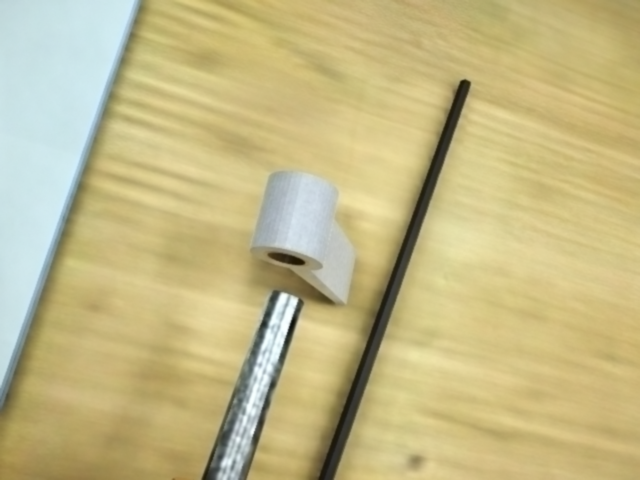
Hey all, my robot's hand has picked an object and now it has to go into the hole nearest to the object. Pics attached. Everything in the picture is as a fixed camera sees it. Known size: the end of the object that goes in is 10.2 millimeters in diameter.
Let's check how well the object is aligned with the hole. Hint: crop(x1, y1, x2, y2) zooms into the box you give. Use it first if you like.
crop(190, 190, 450, 450)
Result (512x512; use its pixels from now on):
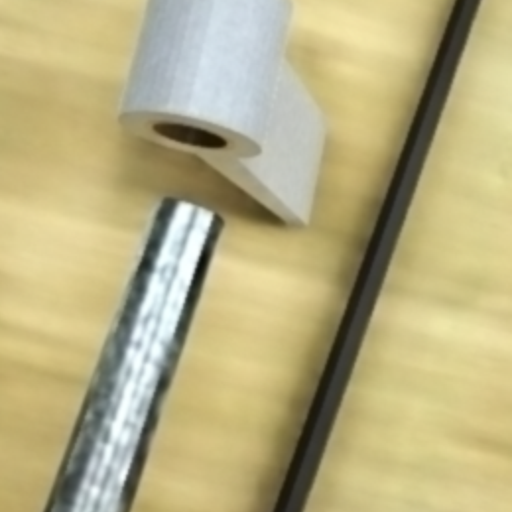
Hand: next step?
Tilt the object's rear end 6° right and 6° away from the camera, pivoting on its leading end. Shift the object 2.5 mm left and 2.1 mm away from the camera. Then push it straight in.
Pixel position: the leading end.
(190, 211)
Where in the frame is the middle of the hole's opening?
(189, 135)
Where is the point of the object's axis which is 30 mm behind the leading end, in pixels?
(115, 429)
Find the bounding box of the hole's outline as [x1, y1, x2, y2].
[152, 123, 227, 147]
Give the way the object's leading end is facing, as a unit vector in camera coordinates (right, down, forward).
[0.29, -0.88, 0.38]
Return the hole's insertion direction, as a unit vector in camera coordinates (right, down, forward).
[0.21, -0.94, 0.28]
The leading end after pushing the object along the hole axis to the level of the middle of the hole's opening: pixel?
(207, 136)
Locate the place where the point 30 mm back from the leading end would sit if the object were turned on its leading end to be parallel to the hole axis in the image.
(138, 435)
